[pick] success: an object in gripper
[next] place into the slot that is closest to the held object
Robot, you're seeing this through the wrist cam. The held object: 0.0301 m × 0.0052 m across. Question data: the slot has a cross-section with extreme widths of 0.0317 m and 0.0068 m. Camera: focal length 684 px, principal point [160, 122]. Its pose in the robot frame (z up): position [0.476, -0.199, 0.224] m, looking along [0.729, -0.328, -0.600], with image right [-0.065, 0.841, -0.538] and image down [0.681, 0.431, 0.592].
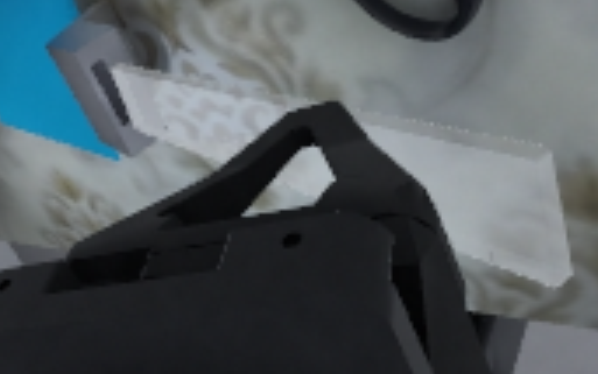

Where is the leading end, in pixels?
[127, 97]

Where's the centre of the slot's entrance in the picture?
[112, 93]

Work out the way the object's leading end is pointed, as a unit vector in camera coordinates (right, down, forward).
[-0.47, -0.15, 0.87]

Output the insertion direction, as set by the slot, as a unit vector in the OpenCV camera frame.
[-0.47, -0.18, 0.86]

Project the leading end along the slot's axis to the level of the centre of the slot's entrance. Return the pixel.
[122, 95]

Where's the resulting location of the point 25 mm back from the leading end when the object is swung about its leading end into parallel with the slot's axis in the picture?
[154, 106]

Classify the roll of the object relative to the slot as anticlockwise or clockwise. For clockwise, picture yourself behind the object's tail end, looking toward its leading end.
Clockwise

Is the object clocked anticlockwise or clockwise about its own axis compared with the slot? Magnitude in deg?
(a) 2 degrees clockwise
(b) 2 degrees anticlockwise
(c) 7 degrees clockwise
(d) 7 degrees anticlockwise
c

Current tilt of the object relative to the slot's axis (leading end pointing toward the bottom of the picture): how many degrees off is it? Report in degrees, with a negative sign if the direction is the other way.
1

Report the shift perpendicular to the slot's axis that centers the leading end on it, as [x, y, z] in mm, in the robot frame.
[-2.0, -2.9, 3.0]

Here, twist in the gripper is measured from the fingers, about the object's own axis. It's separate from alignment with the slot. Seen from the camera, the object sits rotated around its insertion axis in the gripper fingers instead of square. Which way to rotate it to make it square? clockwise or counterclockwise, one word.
counterclockwise

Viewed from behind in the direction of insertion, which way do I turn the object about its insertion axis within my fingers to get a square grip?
Anticlockwise

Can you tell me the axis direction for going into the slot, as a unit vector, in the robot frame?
[0.54, -0.76, -0.37]

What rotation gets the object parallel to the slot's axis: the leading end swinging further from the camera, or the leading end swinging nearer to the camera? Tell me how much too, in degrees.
1 degree nearer

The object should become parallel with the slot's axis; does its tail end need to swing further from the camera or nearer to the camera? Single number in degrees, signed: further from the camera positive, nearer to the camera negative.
1

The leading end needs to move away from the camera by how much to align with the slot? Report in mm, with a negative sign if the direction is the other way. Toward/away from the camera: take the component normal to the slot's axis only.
-4.6

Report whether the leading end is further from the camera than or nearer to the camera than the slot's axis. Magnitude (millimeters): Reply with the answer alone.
4.6 mm further

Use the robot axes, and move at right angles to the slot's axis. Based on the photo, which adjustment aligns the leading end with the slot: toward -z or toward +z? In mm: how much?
3.0 mm +z
